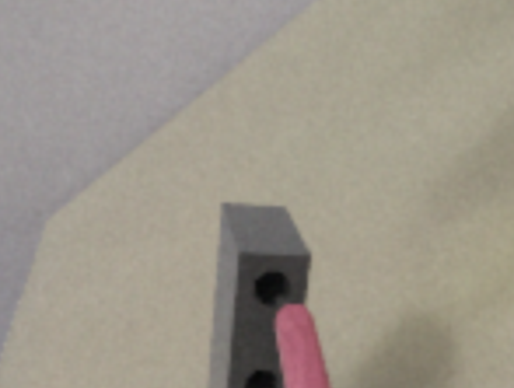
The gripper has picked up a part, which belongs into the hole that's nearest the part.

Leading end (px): (291,309)
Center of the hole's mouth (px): (272,289)
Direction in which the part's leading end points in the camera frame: [-0.13, -0.48, 0.87]
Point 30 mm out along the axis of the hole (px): (291,336)
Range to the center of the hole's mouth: 25.2 cm
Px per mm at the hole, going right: 3.8
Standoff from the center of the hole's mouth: 14 mm
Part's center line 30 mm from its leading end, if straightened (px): (313,362)
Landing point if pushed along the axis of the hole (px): (282,287)

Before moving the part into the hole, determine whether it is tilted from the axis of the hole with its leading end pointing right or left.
Right

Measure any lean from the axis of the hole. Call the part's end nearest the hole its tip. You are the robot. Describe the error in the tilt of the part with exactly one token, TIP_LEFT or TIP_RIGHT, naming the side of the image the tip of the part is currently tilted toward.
TIP_RIGHT
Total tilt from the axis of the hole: 5 degrees
